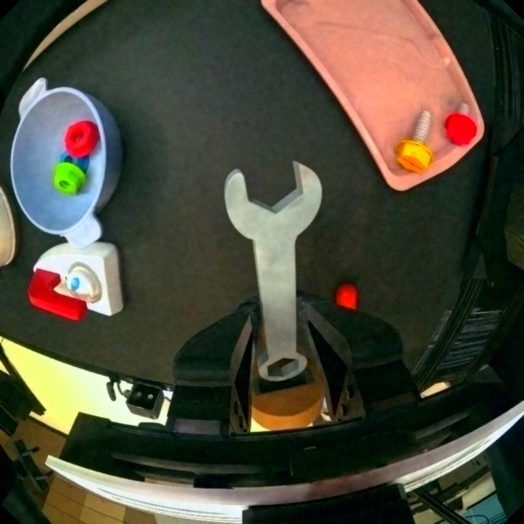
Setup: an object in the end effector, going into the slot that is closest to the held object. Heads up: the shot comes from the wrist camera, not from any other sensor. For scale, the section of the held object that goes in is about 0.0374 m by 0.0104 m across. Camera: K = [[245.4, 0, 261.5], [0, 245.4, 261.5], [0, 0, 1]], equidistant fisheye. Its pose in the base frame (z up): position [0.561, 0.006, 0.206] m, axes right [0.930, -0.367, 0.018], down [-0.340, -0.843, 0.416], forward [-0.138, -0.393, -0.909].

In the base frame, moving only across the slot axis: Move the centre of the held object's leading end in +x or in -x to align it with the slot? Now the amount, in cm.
0.00 cm
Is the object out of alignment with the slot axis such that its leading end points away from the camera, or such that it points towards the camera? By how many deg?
Away, 8 degrees
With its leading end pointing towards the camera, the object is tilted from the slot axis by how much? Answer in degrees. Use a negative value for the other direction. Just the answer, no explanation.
-8
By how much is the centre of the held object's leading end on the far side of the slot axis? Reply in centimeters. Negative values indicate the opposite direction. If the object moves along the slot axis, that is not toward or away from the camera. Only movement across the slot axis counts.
0.44
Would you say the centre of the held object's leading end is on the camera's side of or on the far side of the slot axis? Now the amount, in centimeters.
Far side, 0.44 cm
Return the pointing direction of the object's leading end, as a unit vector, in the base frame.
[-0.26, -0.95, -0.14]
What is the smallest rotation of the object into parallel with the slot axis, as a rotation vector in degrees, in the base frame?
[-8, 2, 0]
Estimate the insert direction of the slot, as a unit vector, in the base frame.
[-0.26, -0.96, 0.00]
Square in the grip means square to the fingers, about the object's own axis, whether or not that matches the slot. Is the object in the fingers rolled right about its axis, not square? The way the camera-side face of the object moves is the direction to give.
Yes
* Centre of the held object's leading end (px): (283, 375)
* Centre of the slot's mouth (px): (283, 381)
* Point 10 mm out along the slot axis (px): (283, 374)
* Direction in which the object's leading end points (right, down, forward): [0.10, 0.84, 0.54]
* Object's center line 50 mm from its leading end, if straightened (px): (279, 331)
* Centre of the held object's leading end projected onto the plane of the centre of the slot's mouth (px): (283, 377)
